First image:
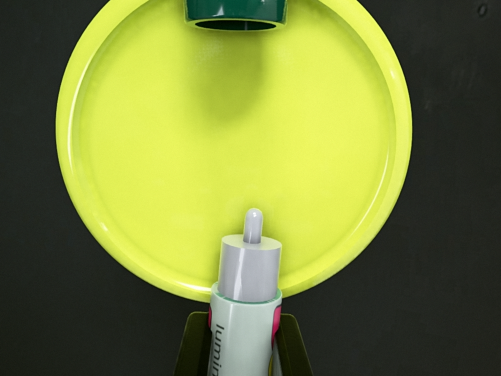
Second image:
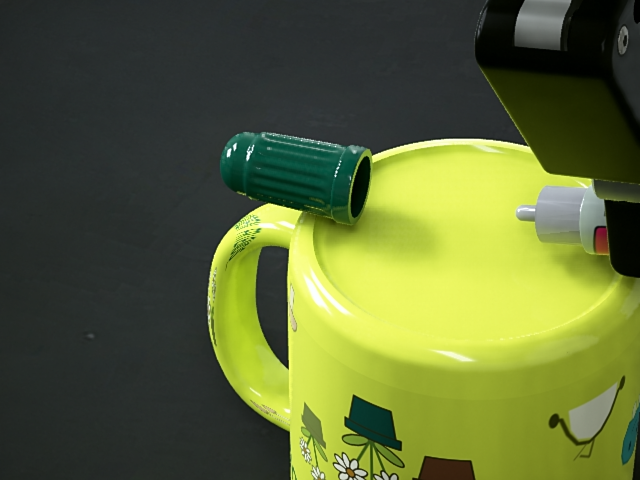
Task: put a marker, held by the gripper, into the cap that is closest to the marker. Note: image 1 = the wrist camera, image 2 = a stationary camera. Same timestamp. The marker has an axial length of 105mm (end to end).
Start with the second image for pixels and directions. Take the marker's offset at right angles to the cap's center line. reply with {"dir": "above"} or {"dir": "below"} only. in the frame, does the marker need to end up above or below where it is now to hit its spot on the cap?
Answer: {"dir": "below"}

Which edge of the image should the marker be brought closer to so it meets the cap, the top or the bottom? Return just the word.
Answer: bottom

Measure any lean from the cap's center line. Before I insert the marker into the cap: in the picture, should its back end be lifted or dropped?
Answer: Dropped

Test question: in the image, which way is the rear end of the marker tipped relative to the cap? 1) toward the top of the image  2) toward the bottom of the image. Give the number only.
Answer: 1

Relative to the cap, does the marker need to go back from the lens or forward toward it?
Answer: Forward toward the lens, 4.4 mm.

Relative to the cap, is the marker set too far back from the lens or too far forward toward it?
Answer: Too far back from the lens, 4.4 mm.

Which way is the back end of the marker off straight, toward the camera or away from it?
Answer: Toward the camera, by 11.9°.
